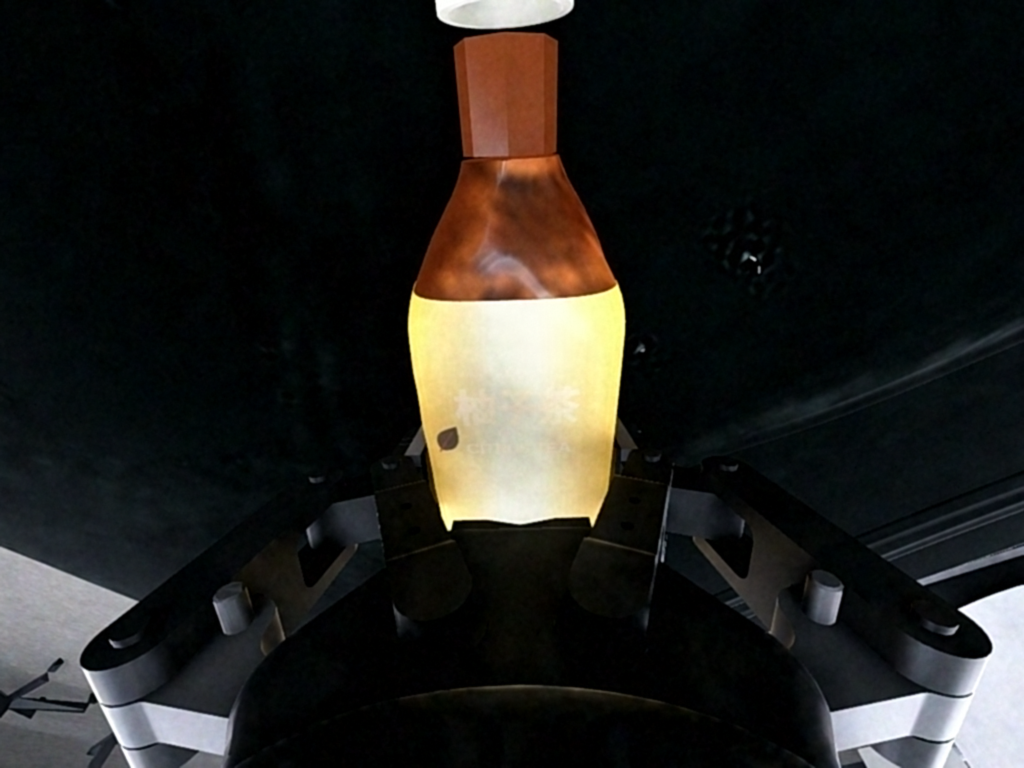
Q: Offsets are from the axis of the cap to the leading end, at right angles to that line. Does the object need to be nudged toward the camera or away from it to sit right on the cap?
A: Toward it
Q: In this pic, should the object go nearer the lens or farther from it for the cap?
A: Nearer
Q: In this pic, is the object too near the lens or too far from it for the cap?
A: Too far
